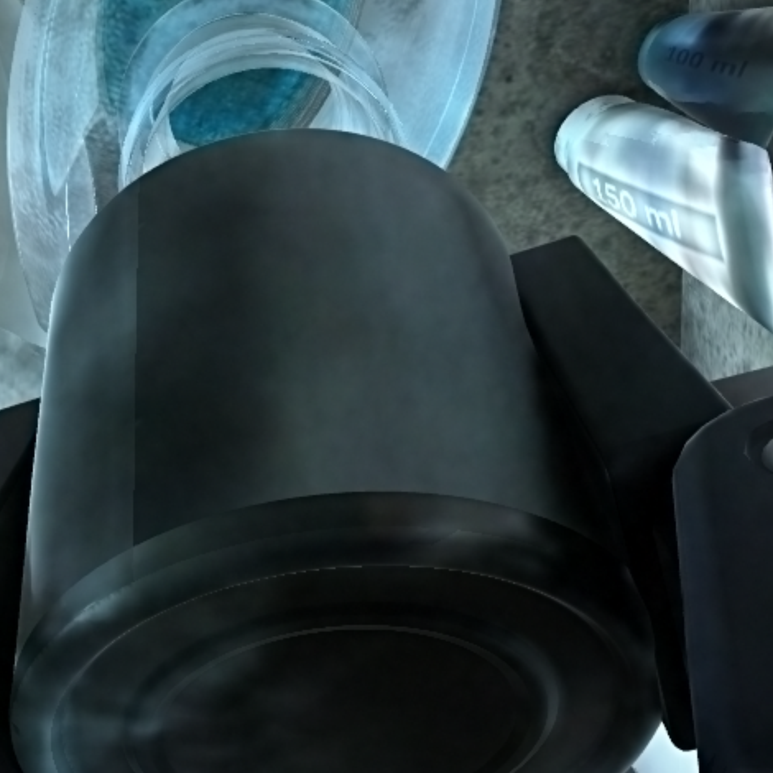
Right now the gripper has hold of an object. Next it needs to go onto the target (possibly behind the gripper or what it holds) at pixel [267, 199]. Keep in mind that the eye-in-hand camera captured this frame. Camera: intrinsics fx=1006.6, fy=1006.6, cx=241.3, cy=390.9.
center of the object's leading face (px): (283,335)
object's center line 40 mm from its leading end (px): (335,721)
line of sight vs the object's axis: 38°
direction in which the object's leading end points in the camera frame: [-0.05, -0.65, 0.76]
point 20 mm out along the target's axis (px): (277,255)
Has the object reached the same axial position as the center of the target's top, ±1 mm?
no
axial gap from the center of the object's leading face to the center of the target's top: 32.7 mm
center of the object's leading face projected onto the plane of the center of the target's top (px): (265,226)
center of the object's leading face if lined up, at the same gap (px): (286,301)
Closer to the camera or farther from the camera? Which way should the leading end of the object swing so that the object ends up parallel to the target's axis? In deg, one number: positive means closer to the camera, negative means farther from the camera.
-14
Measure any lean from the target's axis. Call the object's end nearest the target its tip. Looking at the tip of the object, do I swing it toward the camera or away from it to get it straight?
Away
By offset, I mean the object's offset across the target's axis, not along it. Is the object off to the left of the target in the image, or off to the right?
It's off to the left.
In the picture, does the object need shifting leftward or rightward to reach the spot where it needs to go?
It needs shifting rightward.
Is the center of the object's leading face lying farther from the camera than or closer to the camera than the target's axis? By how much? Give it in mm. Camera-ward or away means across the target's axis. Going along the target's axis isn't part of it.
farther, 3.3 mm
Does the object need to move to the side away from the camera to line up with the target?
No
